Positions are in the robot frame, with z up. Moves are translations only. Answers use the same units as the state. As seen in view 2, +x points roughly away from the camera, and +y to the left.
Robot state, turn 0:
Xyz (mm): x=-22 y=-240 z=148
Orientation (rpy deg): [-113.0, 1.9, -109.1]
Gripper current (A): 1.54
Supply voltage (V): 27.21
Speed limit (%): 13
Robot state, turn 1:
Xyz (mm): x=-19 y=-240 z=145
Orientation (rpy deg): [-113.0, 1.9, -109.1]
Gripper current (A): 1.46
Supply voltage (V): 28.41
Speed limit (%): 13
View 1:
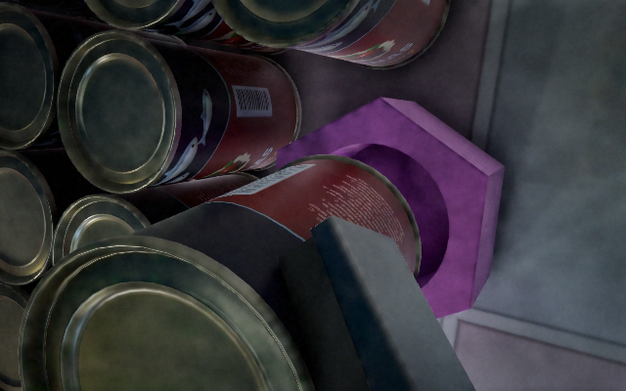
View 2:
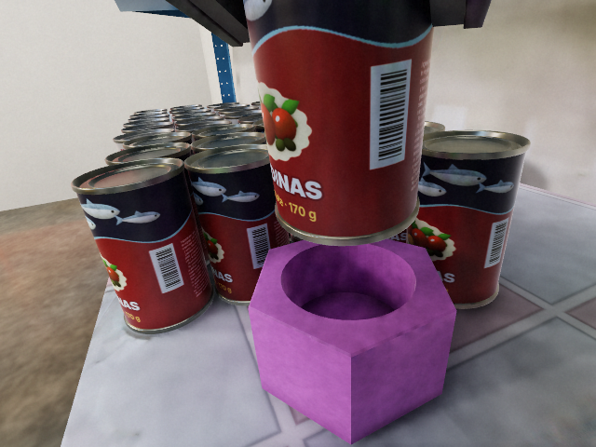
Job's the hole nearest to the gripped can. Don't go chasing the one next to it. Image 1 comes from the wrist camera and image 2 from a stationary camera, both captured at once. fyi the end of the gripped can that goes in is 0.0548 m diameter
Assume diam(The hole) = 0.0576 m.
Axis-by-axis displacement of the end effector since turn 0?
x=3 y=0 z=-3
